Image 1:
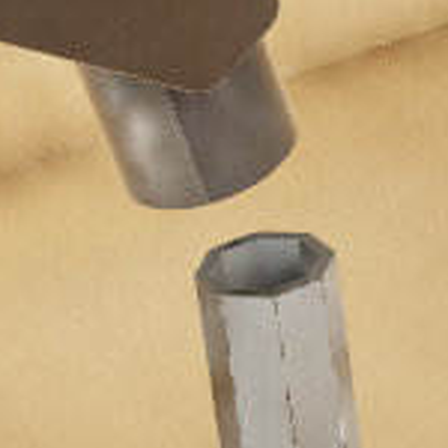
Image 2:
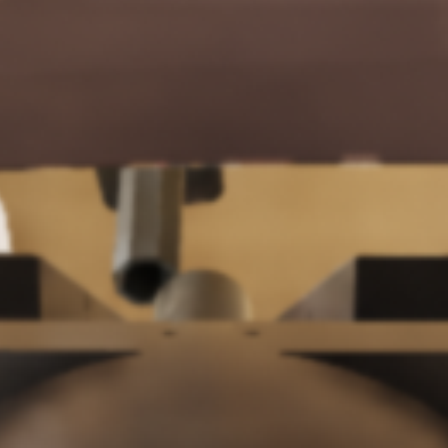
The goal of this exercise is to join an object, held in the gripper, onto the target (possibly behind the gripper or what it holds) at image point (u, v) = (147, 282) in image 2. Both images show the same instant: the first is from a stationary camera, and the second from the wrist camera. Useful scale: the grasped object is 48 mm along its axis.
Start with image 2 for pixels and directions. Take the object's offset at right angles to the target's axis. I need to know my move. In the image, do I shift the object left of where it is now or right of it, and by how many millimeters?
Left of it, 10.0 mm

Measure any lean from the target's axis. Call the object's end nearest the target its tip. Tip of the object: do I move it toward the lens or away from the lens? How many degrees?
Toward the lens, 12°

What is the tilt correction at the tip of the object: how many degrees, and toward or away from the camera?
12° toward the camera
